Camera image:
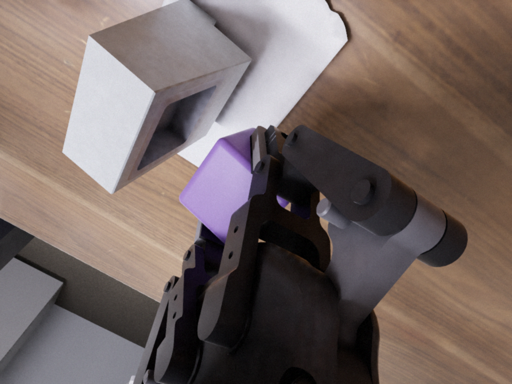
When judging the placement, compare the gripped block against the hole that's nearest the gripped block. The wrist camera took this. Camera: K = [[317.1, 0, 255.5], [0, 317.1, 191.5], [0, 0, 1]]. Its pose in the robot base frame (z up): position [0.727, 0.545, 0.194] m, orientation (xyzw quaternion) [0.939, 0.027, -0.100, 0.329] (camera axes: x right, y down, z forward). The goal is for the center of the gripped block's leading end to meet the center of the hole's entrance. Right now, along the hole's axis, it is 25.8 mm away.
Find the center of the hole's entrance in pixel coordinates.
(177, 127)
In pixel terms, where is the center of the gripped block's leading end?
(216, 160)
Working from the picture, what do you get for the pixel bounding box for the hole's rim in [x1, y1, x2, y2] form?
[135, 84, 218, 172]
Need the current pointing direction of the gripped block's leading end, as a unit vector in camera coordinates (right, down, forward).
[-0.74, -0.67, 0.07]
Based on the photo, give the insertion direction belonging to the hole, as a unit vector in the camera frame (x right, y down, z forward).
[-0.76, -0.65, -0.01]
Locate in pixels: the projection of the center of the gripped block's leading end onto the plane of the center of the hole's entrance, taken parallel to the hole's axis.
(178, 127)
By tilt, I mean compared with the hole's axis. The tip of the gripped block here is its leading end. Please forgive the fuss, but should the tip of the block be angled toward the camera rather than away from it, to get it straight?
Yes
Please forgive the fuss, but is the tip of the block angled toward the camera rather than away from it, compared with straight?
No
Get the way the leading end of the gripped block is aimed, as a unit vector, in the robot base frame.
[-0.81, 0.50, -0.31]
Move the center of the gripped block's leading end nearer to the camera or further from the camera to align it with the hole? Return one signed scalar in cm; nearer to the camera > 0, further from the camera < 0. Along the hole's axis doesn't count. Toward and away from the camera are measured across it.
0.06
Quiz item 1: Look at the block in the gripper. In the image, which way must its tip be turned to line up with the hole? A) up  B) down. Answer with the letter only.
B
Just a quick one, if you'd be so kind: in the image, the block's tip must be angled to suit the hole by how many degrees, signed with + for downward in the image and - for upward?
+2°
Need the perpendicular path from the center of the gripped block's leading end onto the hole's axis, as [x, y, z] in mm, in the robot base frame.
[0.1, 0.4, 0.5]
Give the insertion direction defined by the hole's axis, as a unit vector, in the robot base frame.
[-0.81, 0.53, -0.24]
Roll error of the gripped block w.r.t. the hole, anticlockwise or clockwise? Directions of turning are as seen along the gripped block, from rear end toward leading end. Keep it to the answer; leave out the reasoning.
clockwise
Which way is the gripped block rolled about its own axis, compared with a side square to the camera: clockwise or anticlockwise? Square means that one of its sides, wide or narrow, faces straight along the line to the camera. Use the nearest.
anticlockwise
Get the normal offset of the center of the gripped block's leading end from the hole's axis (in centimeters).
0.06
